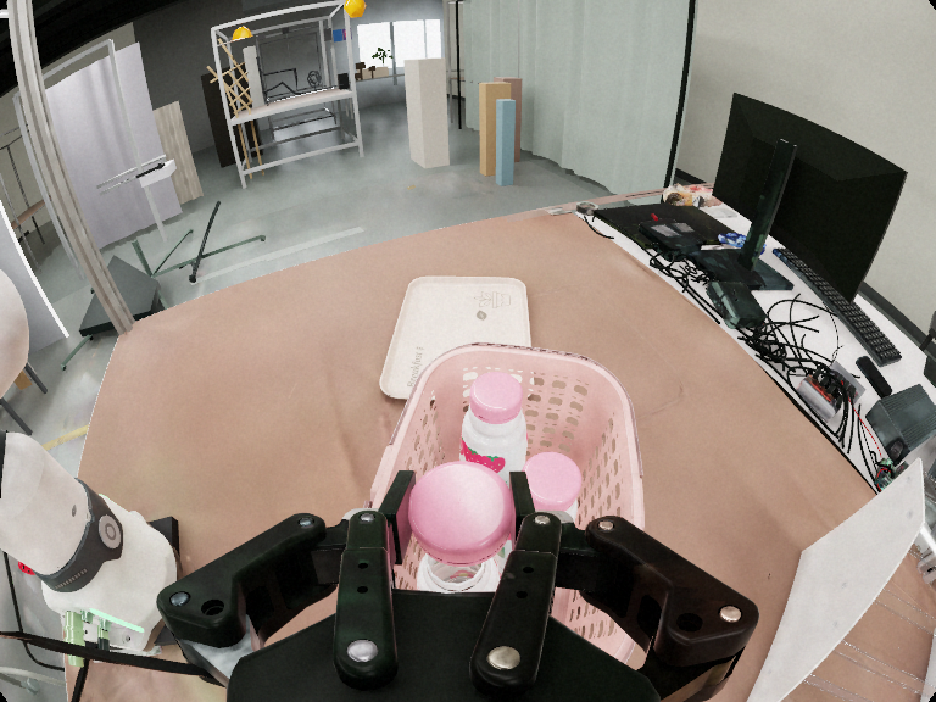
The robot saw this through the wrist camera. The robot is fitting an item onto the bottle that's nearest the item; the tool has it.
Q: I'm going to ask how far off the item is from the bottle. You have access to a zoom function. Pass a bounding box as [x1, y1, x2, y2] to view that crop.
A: [390, 480, 580, 670]
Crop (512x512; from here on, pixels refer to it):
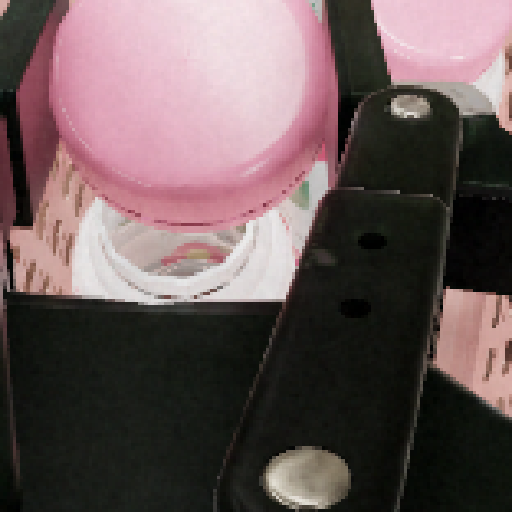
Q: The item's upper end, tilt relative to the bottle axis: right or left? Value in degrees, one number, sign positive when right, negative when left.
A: -1
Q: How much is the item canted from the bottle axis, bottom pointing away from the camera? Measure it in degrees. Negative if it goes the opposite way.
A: -1
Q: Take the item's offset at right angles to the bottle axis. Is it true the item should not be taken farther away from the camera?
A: No
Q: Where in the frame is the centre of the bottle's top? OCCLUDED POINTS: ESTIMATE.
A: (175, 208)
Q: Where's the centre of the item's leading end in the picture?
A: (194, 107)
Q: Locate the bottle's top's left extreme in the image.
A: (93, 216)
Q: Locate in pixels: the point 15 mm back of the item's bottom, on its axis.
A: (188, 65)
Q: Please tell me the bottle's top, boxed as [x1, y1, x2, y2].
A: [94, 136, 255, 283]
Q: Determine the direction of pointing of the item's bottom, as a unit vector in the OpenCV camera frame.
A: [0.04, 0.74, 0.68]
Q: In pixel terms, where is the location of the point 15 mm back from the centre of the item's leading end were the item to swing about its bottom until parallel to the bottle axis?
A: (190, 67)
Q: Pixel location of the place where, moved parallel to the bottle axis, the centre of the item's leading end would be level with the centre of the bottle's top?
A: (205, 235)
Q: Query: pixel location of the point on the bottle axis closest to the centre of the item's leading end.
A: (152, 71)
